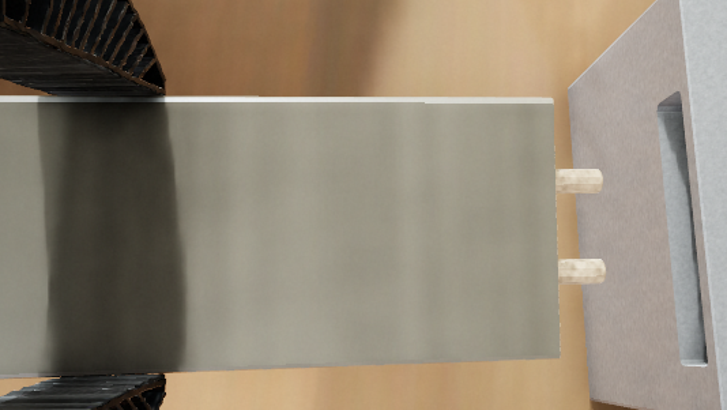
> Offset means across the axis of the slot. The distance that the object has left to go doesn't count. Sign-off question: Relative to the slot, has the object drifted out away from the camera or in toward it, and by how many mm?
Out away from the camera, 7.1 mm
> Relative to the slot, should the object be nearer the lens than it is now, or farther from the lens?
Nearer
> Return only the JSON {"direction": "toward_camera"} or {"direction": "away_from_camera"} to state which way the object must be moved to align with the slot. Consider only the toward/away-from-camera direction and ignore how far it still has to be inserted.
{"direction": "toward_camera"}
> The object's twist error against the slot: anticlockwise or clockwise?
The twist error is clockwise.
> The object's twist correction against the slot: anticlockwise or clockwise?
The twist correction is anticlockwise.
